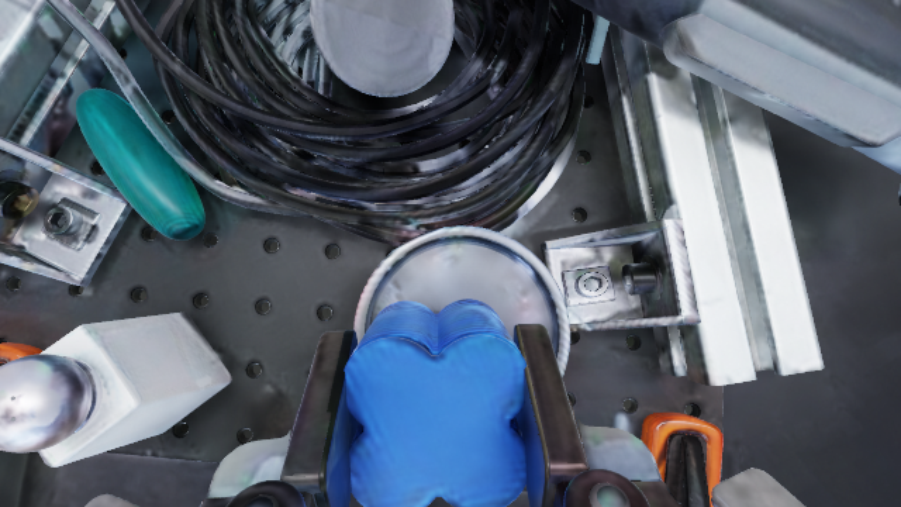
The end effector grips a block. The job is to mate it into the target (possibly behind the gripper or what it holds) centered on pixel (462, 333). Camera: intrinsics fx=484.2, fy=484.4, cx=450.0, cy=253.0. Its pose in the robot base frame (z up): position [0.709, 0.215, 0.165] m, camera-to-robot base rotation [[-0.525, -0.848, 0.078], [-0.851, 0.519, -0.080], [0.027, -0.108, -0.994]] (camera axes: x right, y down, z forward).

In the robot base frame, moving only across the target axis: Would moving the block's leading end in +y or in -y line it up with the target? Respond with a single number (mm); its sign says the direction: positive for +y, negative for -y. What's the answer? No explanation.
-10.5
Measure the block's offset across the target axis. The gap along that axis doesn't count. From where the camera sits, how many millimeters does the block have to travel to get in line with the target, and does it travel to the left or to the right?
7.2 mm, to the right
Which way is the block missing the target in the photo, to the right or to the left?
It's missing it to the left.
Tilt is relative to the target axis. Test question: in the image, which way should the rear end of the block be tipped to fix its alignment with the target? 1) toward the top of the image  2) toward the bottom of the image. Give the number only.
1
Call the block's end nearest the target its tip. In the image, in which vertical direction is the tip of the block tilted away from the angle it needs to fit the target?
Up
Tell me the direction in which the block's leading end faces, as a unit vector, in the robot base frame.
[0.15, -0.10, -0.98]
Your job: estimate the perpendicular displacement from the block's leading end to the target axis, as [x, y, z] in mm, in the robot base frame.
[3.3, -10.5, 0.0]
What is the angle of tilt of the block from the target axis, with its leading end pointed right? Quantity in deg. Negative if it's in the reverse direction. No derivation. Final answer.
0
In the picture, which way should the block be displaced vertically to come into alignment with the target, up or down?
Up
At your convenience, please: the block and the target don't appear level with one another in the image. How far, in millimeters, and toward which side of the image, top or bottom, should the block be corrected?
Toward the top, 8.3 mm
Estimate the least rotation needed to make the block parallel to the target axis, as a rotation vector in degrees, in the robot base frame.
[6, 9, 0]
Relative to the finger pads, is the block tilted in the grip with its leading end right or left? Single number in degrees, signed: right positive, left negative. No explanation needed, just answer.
0
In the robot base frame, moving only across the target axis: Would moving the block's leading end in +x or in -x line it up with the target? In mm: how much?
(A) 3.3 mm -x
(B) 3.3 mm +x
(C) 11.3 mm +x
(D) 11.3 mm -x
B
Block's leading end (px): [437, 365]
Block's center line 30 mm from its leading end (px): [437, 406]
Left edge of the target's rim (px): [364, 333]
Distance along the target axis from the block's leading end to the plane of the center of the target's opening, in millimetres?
Can't tell exactly when looking along the axis: probably 3 to 19 mm. A side view would settle it.
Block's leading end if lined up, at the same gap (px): [463, 334]
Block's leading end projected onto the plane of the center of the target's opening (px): [437, 361]
